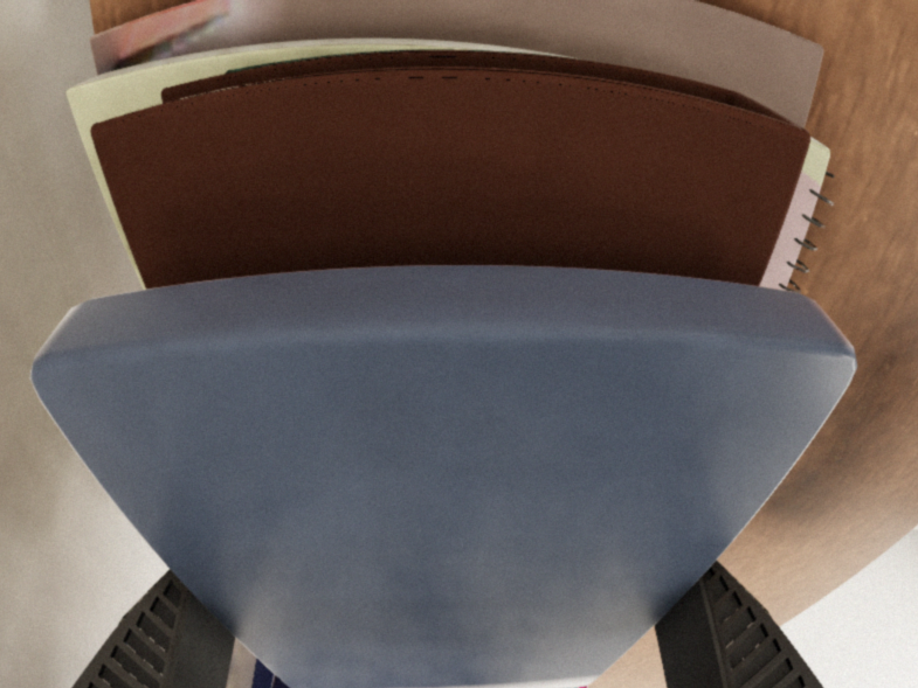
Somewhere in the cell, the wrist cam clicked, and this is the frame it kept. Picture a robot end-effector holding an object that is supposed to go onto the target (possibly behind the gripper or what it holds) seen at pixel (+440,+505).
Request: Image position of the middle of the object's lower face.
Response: (446, 572)
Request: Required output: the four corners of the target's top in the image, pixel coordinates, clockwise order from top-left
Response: (83, 125), (818, 132), (570, 633), (316, 617)
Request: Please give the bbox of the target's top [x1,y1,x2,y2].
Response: [83, 125, 818, 633]
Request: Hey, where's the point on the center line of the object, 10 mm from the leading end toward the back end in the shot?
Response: (447, 613)
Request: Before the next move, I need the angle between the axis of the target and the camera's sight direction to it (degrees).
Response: 58
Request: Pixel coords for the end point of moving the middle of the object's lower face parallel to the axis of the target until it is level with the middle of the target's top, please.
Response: (451, 497)
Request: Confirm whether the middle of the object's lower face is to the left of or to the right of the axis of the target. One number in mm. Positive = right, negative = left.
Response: 2.6
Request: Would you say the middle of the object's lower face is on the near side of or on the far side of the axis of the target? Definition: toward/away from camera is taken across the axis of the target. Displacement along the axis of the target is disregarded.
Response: Near side
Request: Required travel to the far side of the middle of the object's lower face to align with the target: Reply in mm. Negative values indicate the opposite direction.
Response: 3.7
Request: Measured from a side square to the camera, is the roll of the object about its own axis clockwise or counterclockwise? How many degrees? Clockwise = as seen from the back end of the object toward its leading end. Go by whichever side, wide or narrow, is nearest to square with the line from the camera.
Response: 2° clockwise
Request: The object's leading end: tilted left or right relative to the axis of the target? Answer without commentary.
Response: Left
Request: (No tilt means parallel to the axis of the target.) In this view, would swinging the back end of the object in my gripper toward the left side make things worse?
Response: No
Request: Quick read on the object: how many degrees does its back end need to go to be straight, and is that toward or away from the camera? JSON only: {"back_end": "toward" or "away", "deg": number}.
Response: {"back_end": "away", "deg": 2}
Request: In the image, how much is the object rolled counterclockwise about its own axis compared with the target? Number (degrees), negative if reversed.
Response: -1
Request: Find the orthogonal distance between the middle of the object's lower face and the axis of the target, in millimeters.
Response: 4.5
